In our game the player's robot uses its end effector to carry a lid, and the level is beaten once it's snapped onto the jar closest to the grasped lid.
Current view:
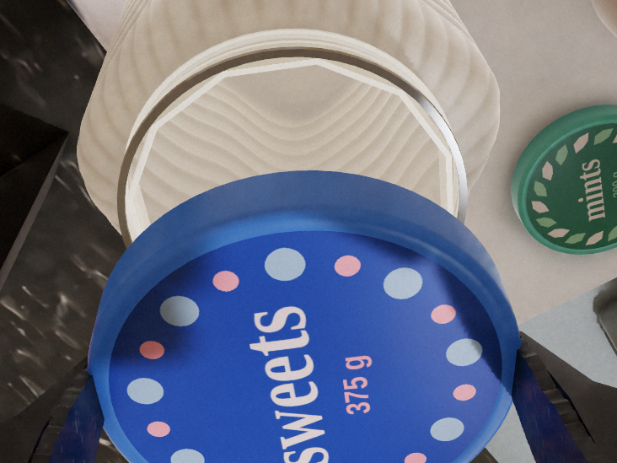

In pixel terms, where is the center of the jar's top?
(294, 216)
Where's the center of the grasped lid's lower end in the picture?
(304, 348)
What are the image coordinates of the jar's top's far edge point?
(304, 347)
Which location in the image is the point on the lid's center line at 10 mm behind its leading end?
(306, 381)
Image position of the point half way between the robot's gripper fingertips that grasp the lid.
(305, 335)
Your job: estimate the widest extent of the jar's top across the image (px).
352 px
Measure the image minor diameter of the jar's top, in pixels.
297 px
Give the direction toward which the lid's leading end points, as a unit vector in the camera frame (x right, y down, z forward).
[-0.05, -0.55, 0.83]
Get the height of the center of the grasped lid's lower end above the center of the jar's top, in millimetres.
34.7 mm
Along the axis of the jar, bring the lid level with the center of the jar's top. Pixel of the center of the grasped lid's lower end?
(297, 254)
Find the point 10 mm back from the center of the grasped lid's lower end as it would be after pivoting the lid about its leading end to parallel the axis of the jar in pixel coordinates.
(307, 381)
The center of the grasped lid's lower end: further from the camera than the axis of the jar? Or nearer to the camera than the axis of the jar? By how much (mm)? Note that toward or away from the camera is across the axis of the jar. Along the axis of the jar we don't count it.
Further, 11.6 mm
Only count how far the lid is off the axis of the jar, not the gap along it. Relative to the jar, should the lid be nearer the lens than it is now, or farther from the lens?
Nearer
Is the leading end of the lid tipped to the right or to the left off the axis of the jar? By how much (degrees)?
Right, 1°
